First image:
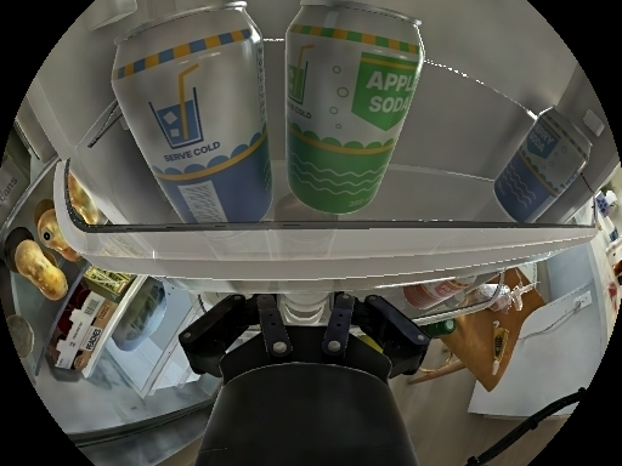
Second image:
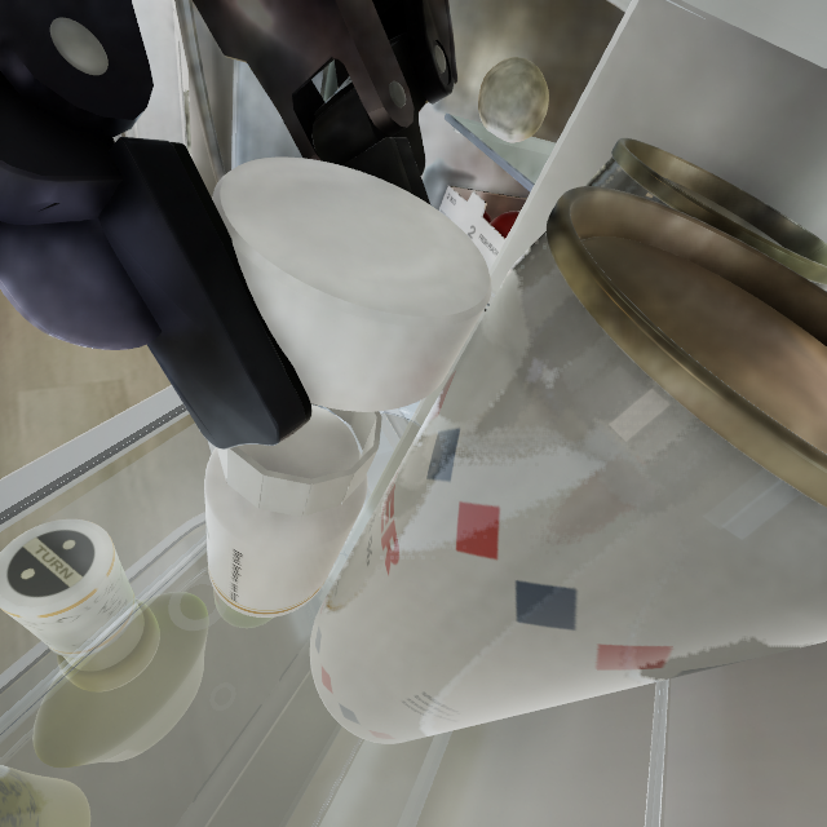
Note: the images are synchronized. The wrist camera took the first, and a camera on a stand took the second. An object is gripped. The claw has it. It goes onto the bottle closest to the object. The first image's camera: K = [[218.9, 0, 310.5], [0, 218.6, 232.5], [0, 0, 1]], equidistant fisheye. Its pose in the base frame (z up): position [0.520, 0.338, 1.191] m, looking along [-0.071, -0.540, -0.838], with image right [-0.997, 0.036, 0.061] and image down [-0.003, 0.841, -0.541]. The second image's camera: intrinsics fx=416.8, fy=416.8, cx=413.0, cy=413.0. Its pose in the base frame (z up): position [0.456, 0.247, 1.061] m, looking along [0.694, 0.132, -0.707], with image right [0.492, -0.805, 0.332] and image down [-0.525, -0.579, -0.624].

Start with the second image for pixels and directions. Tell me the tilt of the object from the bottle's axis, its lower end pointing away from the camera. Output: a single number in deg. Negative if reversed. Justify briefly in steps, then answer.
If it were straight, the object would be seen about 53° from end-on
It's seen about 53° from end-on
Its top leans 53 - 53 = 0°
Answer: 0

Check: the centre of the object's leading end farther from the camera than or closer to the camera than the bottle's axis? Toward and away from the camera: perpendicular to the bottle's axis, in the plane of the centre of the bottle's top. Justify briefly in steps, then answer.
The second image: lower end at (340, 320), bottle at (306, 414)
The first image: lower end at (305, 287), bottle at (304, 299)
Let g be the gap along the axis, d the offset away from the second image's camera, and s the offset to the right in the second image
s ≈ 2.2 mm
In the second image it looks 18.3 mm out along the axis: 0.64 g + 0.77 d - 0.01 s = 18.3
In the first image it looks 10.6 mm out along the axis: 0.27 g - 0.6 d + 0.76 s = 10.6
Solving: g = 30.2 mm, d = -1.3 mm
Answer: closer

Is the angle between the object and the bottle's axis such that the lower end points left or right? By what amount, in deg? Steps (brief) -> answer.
Lower end at (340, 320)
10 mm back along its center line: (354, 274)
If it were straight, that would be at (353, 274)
The difference has a component of 1.4 px right
At about 6.09 px/mm, that's 1.4 / 6.09 = 0.2 mm
Its top leans asin(0.2 / 10) = 1° that way, so its lower end points left
Answer: left, 1 degree
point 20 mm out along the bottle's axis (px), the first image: (305, 293)
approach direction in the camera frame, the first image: [-0.06, 0.54, 0.84]
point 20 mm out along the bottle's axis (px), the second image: (320, 353)
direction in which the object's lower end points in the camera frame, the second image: [-0.35, 0.62, 0.70]
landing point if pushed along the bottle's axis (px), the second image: (313, 420)
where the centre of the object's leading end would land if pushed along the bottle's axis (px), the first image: (304, 296)

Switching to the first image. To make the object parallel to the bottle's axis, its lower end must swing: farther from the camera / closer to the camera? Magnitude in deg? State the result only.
farther, 1 degree
